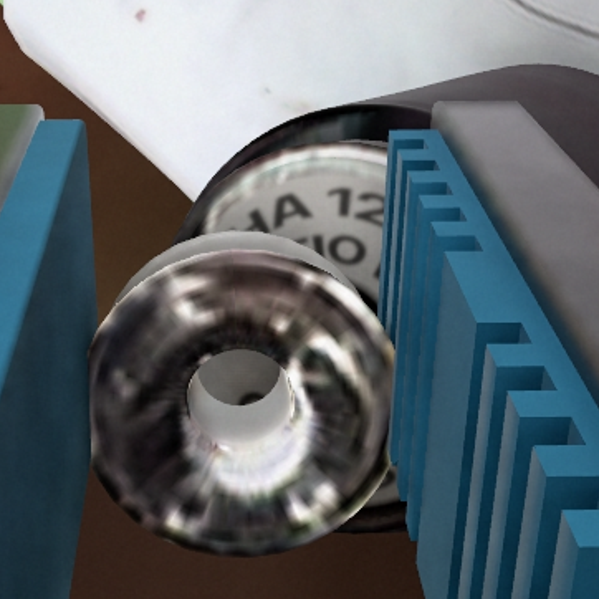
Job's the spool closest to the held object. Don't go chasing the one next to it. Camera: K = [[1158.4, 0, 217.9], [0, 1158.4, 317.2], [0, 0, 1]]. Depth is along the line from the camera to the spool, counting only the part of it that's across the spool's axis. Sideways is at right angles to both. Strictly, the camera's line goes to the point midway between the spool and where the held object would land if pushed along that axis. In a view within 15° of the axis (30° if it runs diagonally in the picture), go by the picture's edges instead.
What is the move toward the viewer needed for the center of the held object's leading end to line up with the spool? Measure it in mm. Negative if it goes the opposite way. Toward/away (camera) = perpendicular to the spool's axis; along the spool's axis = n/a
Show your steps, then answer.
Leading end at (238, 366), spool at (331, 342)
Gap along the axis ≈ 7.8 mm
Pushed straight on, it lands at (273, 346)
Its miss has a component of 51.3 px away from the viewer
Scale that way ≈ 11.53 px/mm
Offset = 51.3 / 11.53 = 4.4 mm
Final answer: 4.4
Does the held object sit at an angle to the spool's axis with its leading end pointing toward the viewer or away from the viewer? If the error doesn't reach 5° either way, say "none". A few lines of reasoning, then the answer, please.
Leading end at (238, 366)
10 mm back along its center line: (241, 411)
If it were straight, that would be at (184, 396)
The difference has a component of 35.6 px toward the viewer
At about 13.24 px/mm, that's 35.6 / 13.24 = 2.7 mm
Its tail end leans asin(2.7 / 10) = 16° that way, so its leading end points away from the viewer
Final answer: away
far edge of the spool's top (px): (179, 431)
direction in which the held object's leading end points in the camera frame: [0.00, -0.27, 0.96]
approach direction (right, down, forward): [0.38, -0.17, 0.91]
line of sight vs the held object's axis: 18°
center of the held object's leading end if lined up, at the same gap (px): (300, 362)
